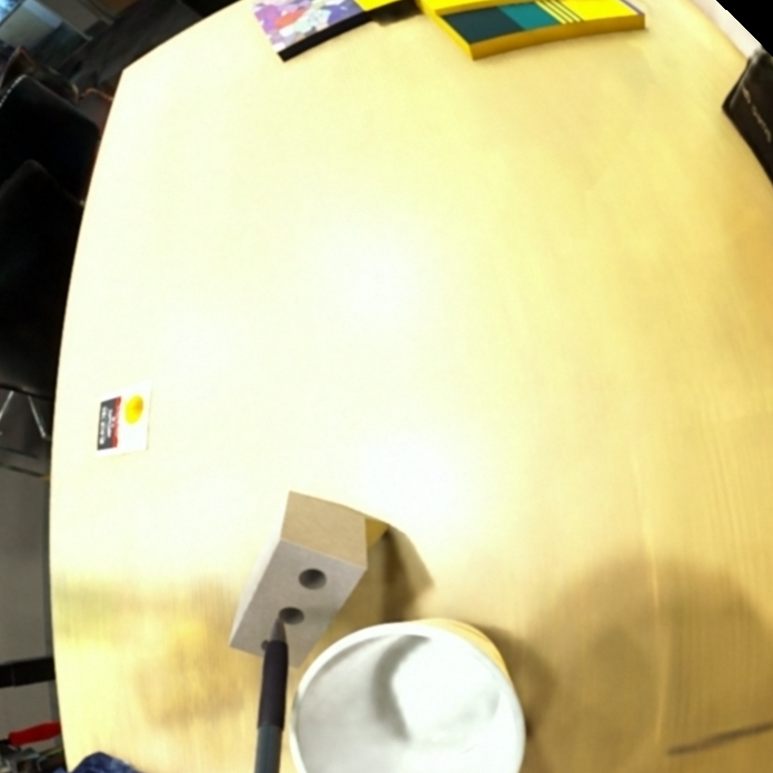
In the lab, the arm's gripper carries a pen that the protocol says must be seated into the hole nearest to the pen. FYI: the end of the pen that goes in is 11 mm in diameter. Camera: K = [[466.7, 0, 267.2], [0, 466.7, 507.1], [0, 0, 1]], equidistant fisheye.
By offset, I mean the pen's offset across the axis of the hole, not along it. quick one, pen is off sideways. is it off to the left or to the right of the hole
to the left

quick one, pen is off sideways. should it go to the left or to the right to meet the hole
to the right

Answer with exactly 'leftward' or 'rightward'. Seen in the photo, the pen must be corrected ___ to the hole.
rightward

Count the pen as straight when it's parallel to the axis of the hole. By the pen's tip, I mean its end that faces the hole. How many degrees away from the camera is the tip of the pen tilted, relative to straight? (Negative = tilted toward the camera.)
-6°

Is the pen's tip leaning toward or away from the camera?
It's leaning toward the camera.

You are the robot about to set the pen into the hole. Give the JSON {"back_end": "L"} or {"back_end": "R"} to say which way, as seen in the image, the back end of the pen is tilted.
{"back_end": "R"}

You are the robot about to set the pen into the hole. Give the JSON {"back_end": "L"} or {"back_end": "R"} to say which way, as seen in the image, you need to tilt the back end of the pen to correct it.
{"back_end": "L"}

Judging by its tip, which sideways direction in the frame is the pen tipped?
Left
